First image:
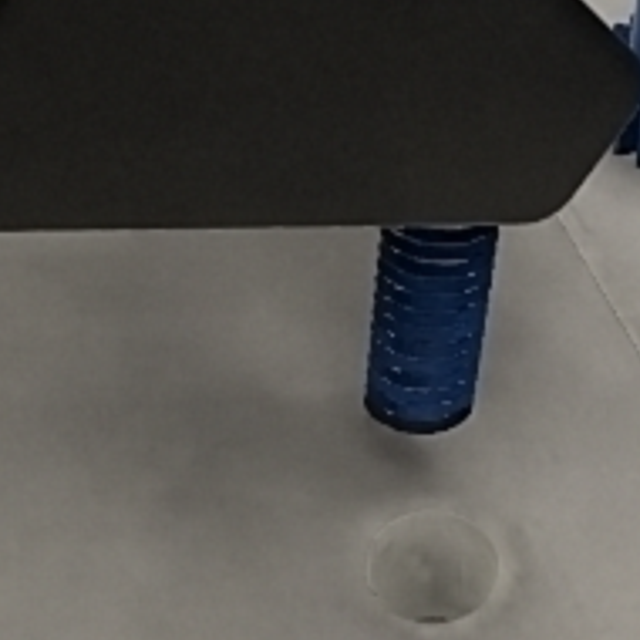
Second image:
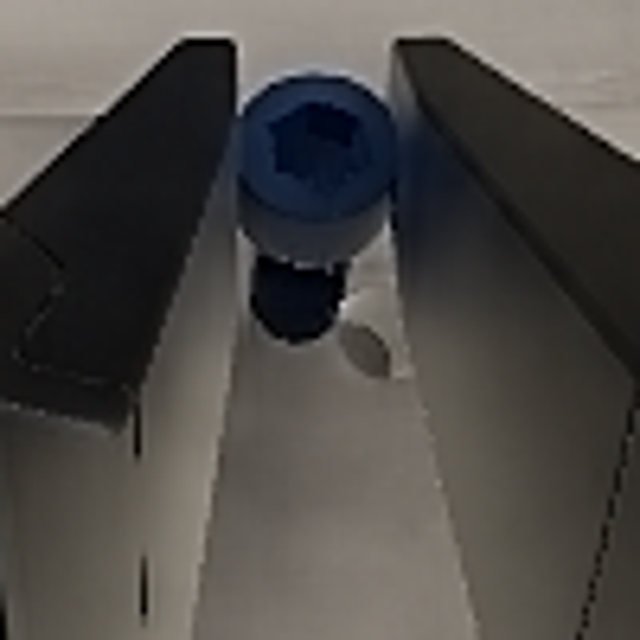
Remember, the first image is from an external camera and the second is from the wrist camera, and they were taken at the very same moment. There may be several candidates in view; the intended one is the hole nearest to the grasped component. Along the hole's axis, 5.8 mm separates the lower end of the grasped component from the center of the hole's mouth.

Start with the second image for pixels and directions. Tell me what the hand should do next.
Swing the grasped component's back end 9 deg right and 8 deg toward the bottom of the picture, pivoting on its leading end. Move the grasped component 9.7 mm right and 1.0 mm toward the bottom of the picture. Then guide it straight in.
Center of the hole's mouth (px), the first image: (432, 563)
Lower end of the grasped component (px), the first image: (418, 401)
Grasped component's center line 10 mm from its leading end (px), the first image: (432, 284)
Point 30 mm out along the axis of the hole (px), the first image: (430, 226)
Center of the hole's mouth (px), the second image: (386, 331)
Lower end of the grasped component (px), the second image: (295, 301)
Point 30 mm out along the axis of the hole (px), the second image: (498, 225)
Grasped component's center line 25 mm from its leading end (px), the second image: (315, 162)
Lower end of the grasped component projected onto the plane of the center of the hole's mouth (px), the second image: (281, 319)
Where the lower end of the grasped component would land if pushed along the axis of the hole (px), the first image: (419, 454)
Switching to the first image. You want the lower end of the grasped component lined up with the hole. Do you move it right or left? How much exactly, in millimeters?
Right, 0.8 mm
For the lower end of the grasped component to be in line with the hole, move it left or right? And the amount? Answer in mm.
Right, 0.8 mm
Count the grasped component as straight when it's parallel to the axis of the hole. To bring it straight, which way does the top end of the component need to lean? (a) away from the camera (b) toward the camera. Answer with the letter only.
b
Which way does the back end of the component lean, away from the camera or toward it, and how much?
Away from the camera, 10 degrees.
